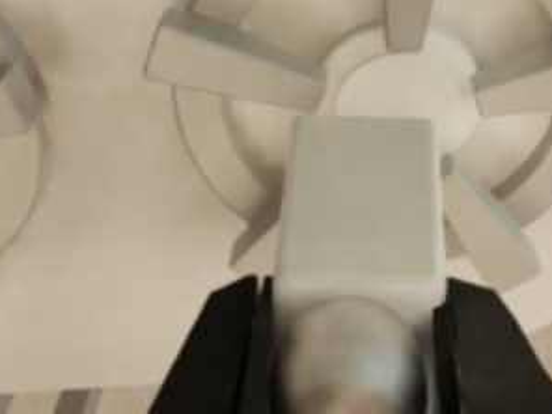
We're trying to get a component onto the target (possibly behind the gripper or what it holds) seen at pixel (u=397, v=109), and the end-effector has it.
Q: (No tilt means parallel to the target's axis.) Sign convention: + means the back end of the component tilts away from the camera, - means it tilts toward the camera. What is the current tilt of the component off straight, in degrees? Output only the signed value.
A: -8
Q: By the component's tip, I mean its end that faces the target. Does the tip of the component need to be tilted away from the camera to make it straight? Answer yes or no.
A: no
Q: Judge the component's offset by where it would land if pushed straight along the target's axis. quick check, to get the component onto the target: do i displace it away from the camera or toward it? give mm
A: away from the camera, 3.5 mm
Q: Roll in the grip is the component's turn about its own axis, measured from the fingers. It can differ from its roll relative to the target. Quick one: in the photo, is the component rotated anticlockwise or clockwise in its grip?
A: It's rotated clockwise in its grip.
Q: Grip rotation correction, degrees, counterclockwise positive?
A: +4°
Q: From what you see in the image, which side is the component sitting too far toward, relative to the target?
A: The left
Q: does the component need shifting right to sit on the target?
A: yes
